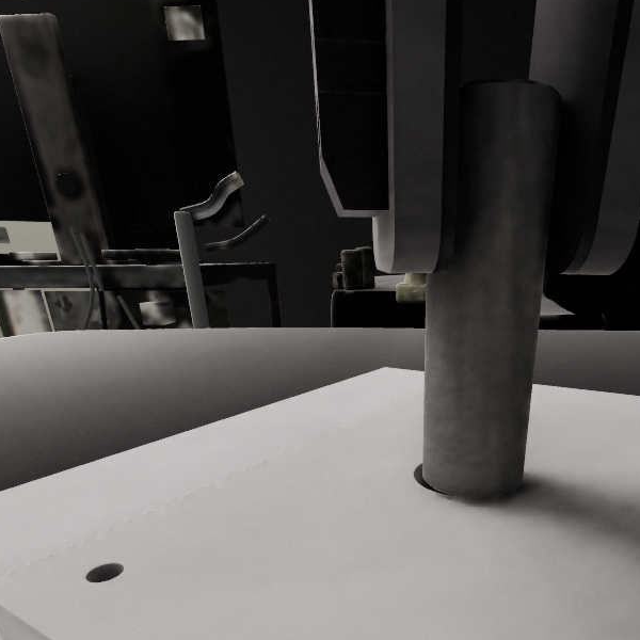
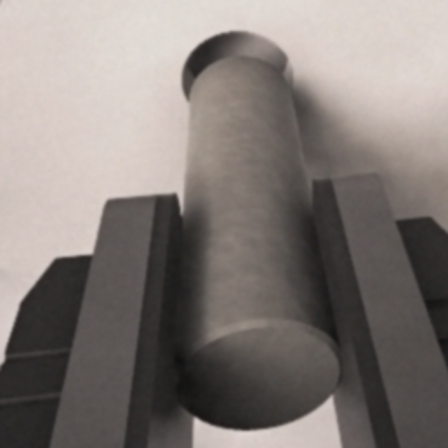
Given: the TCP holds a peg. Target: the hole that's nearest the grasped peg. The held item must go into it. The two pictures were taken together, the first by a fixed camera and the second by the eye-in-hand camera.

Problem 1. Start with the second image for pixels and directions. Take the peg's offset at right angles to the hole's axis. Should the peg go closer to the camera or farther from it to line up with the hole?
Closer
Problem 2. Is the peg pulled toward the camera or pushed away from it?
pushed
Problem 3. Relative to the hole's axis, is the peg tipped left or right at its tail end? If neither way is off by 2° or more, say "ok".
ok
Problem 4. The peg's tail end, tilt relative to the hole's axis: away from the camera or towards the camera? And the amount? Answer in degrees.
Towards, 1.1°
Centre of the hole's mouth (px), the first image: [465, 473]
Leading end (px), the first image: [471, 478]
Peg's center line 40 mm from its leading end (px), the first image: [489, 186]
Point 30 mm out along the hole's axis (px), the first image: [474, 275]
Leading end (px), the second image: [240, 99]
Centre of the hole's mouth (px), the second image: [238, 81]
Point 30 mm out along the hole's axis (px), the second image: [243, 217]
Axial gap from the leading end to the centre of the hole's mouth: 0.4 mm
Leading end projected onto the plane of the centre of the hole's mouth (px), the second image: [240, 97]
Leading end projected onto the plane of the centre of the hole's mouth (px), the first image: [471, 480]
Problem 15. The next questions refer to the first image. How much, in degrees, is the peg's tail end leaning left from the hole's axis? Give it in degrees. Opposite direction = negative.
-0.5
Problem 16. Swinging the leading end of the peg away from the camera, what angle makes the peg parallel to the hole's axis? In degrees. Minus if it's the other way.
1.3
